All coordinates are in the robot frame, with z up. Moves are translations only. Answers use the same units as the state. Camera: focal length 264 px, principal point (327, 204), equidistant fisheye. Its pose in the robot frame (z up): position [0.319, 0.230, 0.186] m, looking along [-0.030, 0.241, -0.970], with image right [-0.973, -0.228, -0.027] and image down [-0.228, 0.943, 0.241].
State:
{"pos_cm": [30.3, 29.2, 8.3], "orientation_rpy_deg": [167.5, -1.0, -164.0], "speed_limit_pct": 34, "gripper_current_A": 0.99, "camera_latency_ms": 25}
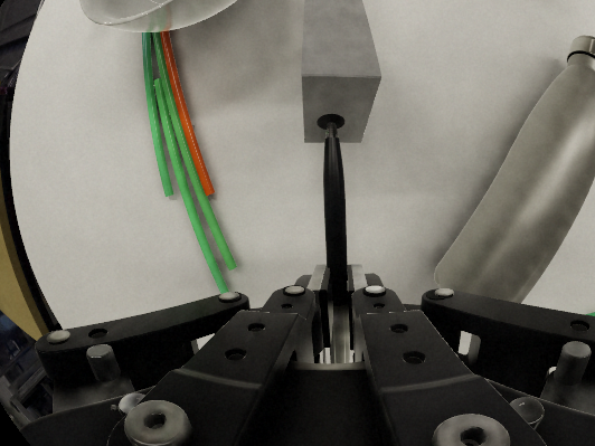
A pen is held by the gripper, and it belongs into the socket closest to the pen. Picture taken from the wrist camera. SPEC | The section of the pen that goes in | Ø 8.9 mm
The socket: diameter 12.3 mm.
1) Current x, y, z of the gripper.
[30.3, 29.2, 8.3]
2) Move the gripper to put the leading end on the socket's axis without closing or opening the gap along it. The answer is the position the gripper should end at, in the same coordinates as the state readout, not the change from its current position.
[30.3, 29.4, 8.0]
